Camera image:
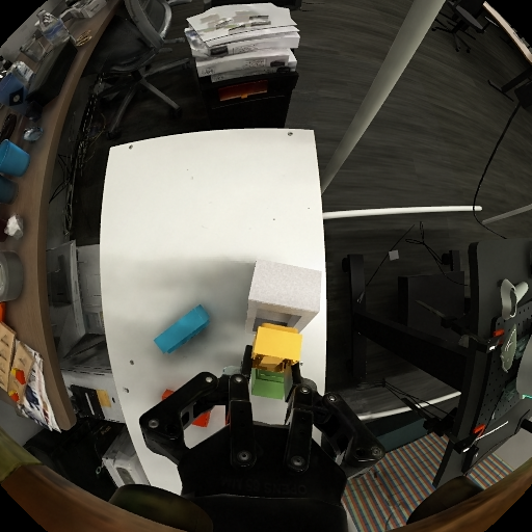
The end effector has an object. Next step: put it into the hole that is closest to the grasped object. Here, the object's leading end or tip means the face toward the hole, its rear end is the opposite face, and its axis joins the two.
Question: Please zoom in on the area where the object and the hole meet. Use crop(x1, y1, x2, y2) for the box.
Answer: crop(220, 270, 330, 380)
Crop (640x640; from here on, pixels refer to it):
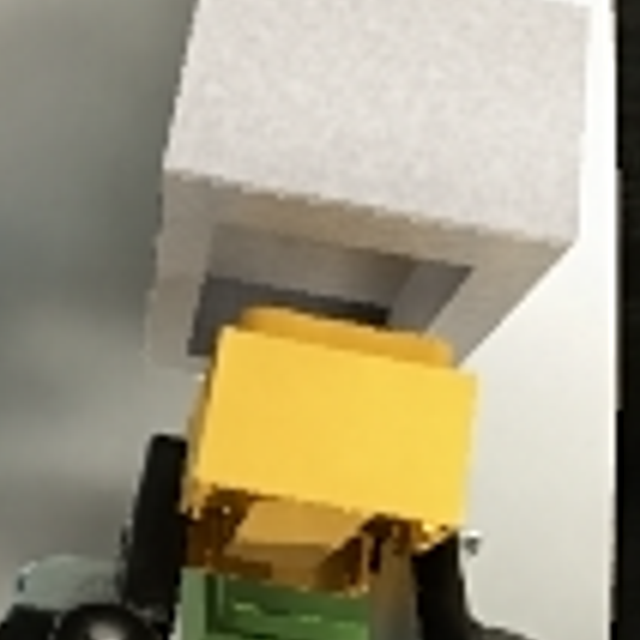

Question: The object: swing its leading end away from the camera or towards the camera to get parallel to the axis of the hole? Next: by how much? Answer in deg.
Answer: Towards, 3 degrees

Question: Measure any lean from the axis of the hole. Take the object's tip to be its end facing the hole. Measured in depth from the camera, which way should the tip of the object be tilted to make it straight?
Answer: Toward the camera

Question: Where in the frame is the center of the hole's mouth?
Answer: (310, 318)

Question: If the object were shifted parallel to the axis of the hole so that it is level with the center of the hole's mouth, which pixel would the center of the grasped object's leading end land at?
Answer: (322, 324)

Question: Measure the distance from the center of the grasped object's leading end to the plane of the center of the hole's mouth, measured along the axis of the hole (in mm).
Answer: 9.6 mm

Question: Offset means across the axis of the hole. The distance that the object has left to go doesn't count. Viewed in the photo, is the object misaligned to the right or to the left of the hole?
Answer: Right

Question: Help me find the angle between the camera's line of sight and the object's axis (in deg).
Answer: 72 degrees

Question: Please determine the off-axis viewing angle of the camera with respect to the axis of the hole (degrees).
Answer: 73 degrees

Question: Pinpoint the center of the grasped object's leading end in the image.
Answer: (312, 387)

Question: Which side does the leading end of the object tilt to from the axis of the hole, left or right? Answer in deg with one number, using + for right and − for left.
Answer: 0

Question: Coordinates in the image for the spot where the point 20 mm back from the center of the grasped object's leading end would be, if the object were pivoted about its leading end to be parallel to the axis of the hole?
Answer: (291, 524)

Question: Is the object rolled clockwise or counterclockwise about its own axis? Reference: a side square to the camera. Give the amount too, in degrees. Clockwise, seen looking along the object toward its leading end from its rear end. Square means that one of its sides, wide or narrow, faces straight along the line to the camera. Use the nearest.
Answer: Clockwise, 7 degrees

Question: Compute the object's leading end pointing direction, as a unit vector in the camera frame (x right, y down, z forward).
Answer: [0.16, -0.81, 0.56]

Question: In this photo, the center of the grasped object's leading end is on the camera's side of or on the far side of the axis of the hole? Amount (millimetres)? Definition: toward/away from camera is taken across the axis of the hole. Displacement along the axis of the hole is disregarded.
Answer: Hard to tell from this view: probably between 5.0 mm to the camera's side and 8.0 mm to the far side. I'd look again from closer, or from another side.
